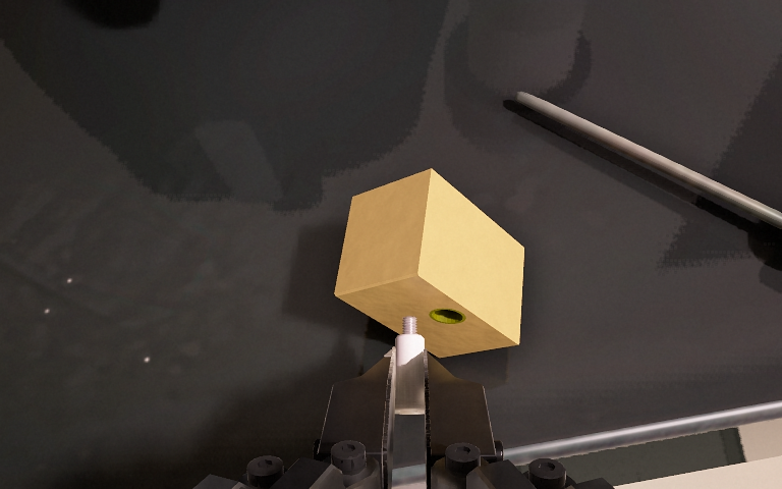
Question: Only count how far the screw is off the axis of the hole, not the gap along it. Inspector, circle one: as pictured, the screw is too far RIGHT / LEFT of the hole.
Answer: Left

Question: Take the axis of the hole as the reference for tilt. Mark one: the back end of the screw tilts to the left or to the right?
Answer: right

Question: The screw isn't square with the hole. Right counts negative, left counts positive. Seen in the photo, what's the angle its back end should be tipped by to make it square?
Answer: 7.0°

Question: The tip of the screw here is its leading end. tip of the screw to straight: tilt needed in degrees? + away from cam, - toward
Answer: +10.5°

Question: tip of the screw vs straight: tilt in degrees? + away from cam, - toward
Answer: -10.5°

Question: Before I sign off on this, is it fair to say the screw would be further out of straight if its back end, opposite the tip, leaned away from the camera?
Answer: Yes

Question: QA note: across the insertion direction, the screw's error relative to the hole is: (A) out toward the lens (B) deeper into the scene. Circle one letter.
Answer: A

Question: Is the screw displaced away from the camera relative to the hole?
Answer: No

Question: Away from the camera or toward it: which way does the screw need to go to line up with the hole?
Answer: away
